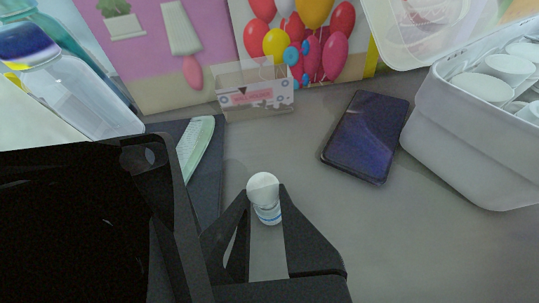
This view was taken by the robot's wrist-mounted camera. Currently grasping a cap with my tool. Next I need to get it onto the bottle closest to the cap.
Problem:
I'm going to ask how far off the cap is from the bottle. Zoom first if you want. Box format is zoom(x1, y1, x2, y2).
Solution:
zoom(200, 140, 300, 240)
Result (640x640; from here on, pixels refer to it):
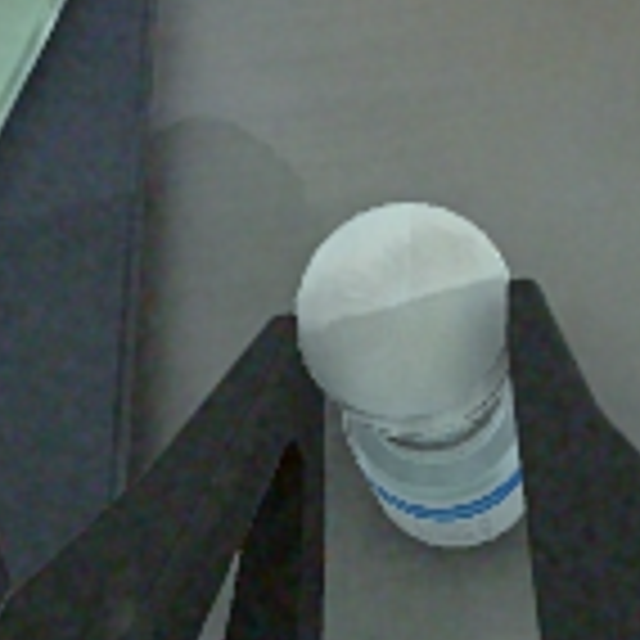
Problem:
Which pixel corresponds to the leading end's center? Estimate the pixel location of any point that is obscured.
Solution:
(416, 329)
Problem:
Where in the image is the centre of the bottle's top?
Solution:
(431, 377)
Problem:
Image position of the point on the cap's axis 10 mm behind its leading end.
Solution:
(404, 309)
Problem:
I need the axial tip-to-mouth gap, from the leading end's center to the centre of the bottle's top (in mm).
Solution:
16.5 mm
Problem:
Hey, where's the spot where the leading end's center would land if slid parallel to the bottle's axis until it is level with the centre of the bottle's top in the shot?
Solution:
(431, 375)
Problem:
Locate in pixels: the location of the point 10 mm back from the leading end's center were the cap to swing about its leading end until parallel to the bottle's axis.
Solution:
(406, 297)
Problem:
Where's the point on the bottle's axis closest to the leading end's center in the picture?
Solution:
(416, 331)
